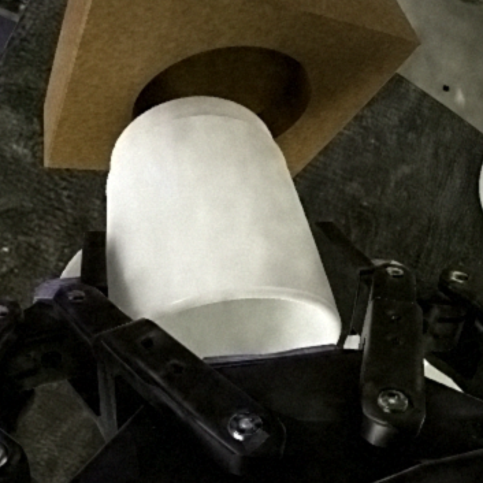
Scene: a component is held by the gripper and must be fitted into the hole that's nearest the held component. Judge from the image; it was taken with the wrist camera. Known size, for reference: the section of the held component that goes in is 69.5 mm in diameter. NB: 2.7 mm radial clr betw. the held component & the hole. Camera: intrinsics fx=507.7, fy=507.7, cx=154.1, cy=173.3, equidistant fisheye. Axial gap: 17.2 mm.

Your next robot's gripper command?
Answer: Tilt the component's tail end 18° further from the camera, pivoting on its leading end. Shift the component 17 mm to the right and 7 mm nearer to the camera. Then push it straight in.
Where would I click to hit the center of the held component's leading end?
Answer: [193, 163]
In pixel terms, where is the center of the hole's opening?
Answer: [223, 110]
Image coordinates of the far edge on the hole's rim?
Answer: [230, 155]
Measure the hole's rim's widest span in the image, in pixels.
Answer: 183
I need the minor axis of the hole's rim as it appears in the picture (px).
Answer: 107
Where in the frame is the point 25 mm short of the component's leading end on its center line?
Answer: [201, 207]
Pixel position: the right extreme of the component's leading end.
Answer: [273, 145]
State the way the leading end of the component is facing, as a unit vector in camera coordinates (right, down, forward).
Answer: [-0.06, -0.67, 0.74]
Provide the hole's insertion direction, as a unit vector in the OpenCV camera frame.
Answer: [-0.12, -0.86, 0.49]
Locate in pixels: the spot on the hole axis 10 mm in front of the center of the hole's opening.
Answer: [228, 130]
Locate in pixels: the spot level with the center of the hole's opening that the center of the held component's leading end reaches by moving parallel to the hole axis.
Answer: [186, 128]
